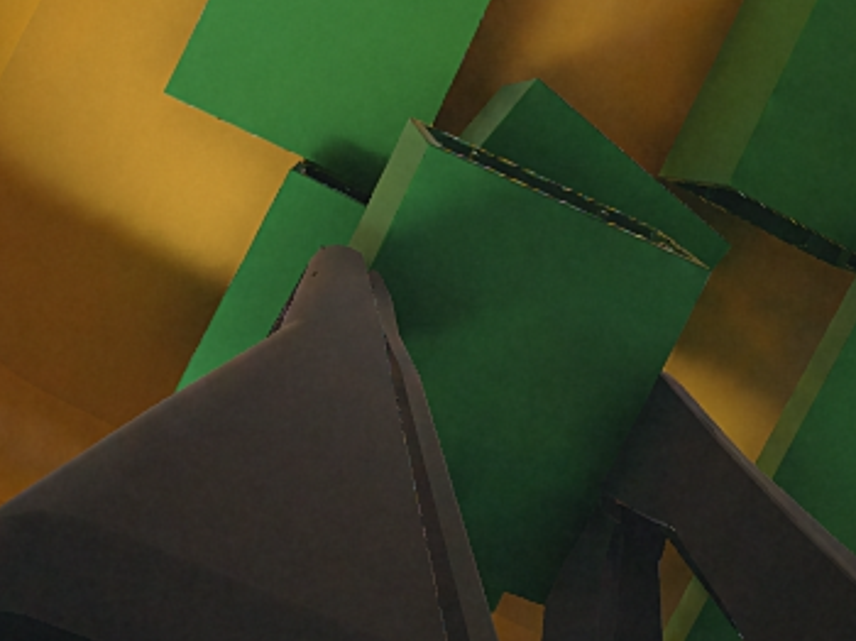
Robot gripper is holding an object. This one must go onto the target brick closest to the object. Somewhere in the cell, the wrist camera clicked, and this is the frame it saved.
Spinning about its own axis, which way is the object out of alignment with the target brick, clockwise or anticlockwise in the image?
It's out anticlockwise.
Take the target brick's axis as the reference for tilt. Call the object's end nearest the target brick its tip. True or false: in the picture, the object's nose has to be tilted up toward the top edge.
False
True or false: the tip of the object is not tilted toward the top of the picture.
False
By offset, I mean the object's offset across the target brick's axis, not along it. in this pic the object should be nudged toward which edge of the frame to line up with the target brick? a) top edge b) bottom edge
b
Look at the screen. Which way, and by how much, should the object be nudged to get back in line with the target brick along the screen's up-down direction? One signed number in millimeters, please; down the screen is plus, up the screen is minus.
+7 mm
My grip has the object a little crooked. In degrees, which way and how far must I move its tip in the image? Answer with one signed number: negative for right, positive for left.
-4°
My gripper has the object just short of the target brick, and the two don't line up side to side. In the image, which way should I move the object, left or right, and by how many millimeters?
Left, 14 mm
